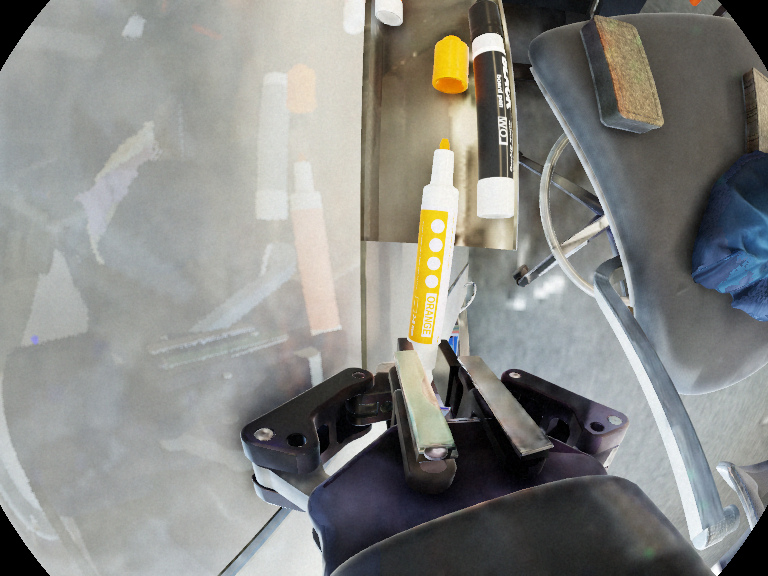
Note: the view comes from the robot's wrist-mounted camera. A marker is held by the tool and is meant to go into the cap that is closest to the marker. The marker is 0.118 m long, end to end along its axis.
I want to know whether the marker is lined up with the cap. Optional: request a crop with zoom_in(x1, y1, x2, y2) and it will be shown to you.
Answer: zoom_in(360, 60, 540, 240)
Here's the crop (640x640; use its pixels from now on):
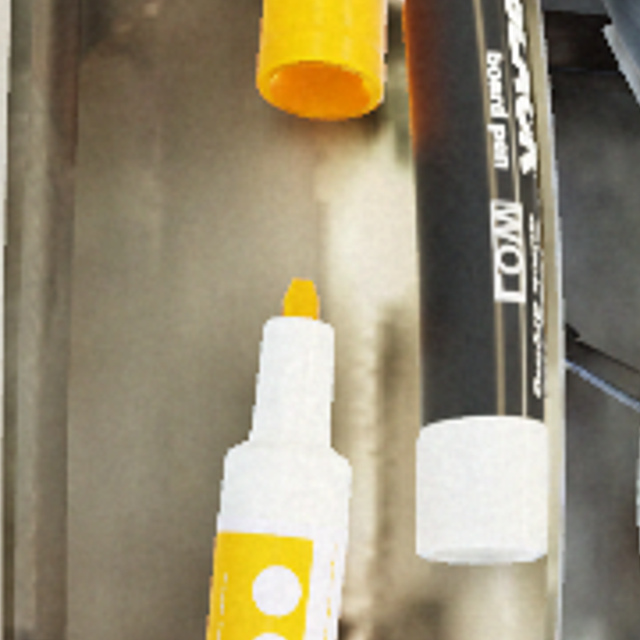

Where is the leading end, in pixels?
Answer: (302, 280)

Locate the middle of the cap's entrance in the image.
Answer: (320, 90)

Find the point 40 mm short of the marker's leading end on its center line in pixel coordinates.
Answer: (278, 569)

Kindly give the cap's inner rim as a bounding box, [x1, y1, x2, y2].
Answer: [271, 66, 368, 113]

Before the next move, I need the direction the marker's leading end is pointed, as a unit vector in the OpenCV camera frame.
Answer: [0.08, -0.97, -0.23]

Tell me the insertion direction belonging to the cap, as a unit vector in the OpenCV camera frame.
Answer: [0.10, -0.98, -0.16]

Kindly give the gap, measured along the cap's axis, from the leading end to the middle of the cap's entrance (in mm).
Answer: 30.7 mm

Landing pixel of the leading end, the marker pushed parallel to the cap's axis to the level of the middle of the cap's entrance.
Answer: (314, 90)

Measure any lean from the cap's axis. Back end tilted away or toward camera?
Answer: away

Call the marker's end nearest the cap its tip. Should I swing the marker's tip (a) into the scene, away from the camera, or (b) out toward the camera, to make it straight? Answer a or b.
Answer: a

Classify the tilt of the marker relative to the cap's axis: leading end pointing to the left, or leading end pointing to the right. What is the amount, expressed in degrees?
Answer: 0°
